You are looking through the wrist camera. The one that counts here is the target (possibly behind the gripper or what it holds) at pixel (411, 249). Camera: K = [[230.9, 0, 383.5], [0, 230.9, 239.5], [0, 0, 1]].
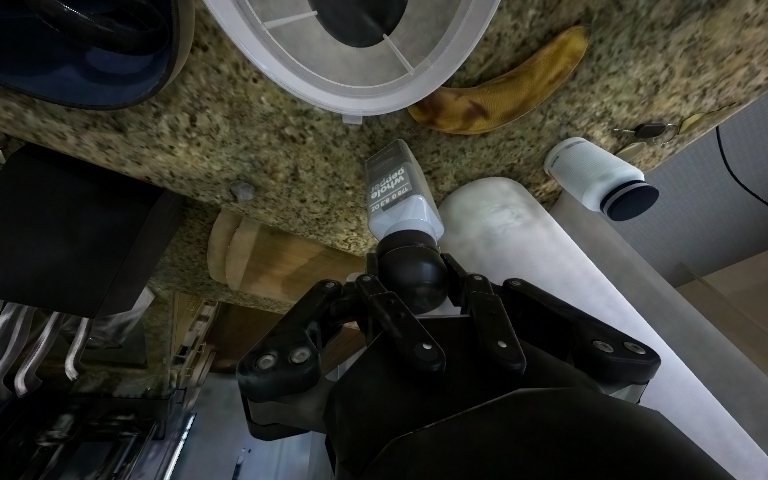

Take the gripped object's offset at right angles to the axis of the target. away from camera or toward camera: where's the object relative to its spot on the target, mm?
toward camera, 3.5 mm
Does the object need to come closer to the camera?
No.
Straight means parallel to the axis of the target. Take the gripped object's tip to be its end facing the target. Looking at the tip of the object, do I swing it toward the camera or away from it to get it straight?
Away
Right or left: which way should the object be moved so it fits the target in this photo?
right
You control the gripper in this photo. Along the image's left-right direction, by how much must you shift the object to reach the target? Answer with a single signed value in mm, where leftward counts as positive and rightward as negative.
-4.5 mm
